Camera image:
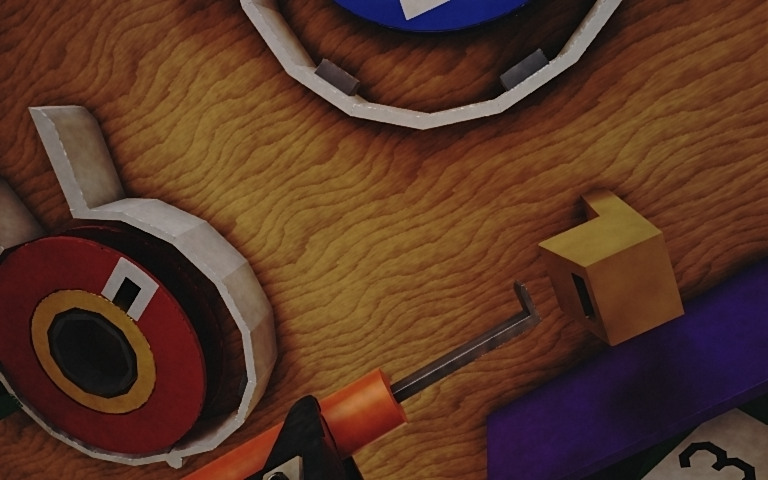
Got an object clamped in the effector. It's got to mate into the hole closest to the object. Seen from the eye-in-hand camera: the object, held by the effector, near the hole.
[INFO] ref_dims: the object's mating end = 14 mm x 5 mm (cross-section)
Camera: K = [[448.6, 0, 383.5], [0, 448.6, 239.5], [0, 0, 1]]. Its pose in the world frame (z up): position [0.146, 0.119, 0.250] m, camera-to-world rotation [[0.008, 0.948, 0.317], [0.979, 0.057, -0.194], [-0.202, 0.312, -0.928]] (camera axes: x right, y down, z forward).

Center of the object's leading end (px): [530, 300]
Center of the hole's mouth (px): [584, 298]
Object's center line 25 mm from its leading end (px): [458, 341]
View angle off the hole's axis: 70.0°
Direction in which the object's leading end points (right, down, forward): [0.87, -0.48, 0.04]
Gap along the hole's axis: 12.6 mm
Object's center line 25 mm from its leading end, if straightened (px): [455, 334]
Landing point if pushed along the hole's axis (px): [567, 283]
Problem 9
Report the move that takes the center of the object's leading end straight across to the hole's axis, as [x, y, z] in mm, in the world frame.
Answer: [1.1, 3.4, 7.7]
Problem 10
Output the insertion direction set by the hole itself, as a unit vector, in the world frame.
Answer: [-0.37, 0.87, -0.33]
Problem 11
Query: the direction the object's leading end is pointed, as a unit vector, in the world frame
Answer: [-0.44, 0.82, -0.37]
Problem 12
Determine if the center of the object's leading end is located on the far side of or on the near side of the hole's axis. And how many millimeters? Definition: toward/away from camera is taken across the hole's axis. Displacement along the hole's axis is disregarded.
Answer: 6.1 mm to the far side
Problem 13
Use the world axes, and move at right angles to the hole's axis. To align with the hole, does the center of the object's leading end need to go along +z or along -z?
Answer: +z
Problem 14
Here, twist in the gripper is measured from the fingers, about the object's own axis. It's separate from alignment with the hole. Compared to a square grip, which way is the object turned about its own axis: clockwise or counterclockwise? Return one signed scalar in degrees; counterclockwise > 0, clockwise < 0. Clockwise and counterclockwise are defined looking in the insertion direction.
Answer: 6.6
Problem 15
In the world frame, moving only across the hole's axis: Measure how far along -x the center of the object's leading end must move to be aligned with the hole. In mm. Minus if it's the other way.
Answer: -1.1
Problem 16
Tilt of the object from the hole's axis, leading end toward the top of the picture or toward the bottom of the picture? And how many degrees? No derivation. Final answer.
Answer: 5.3° up
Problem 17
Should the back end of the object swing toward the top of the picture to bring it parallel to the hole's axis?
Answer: Yes
